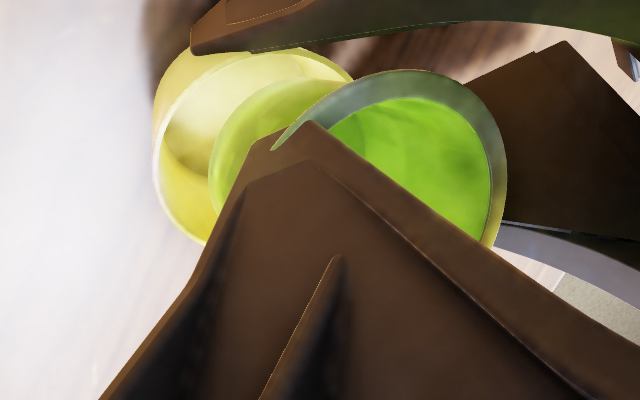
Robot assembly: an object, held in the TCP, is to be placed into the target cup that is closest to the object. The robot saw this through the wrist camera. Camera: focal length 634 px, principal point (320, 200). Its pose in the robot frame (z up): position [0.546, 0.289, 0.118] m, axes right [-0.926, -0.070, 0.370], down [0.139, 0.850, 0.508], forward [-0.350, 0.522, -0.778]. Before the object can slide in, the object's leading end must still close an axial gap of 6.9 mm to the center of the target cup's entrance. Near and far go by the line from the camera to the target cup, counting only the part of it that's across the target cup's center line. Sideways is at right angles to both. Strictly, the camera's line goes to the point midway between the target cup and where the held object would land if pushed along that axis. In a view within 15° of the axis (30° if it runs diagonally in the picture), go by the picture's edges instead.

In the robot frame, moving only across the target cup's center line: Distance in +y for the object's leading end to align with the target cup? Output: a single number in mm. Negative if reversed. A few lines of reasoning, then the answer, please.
Move right ≈ -3.5 mm, along [-0.85, -0.53, 0.00]
Move away from the camera ≈ -0.1 mm, along [-0.53, 0.85, 0.00]
y: -3.5 × -0.53 + -0.1 × 0.85 = 1.8 mm
Answer: 1.8

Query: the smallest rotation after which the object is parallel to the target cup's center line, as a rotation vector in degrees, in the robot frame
[-7, 8, 0]

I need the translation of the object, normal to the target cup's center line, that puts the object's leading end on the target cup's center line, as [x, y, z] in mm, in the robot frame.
[3.0, 1.8, 0.0]

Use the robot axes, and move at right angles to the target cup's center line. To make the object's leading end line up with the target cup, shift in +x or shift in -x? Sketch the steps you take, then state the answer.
Move right ≈ -3.5 mm, along [-0.85, -0.53, 0.00]
Move away from the camera ≈ -0.1 mm, along [-0.53, 0.85, 0.00]
x: -3.5 × -0.85 + -0.1 × -0.53 = 3.0 mm
Answer: +x

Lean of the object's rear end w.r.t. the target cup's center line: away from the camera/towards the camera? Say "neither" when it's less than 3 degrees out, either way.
neither

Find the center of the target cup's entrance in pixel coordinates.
(269, 159)

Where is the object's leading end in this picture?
(292, 165)

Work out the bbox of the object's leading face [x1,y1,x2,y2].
[206, 76, 367, 247]

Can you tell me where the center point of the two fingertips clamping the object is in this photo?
(377, 213)

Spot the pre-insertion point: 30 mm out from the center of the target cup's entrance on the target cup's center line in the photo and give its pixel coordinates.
(318, 233)

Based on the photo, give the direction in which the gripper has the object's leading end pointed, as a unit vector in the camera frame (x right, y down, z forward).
[-0.50, -0.37, 0.78]

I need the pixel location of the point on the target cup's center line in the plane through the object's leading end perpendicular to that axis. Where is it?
(278, 174)

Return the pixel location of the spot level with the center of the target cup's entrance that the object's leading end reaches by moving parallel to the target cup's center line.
(281, 151)
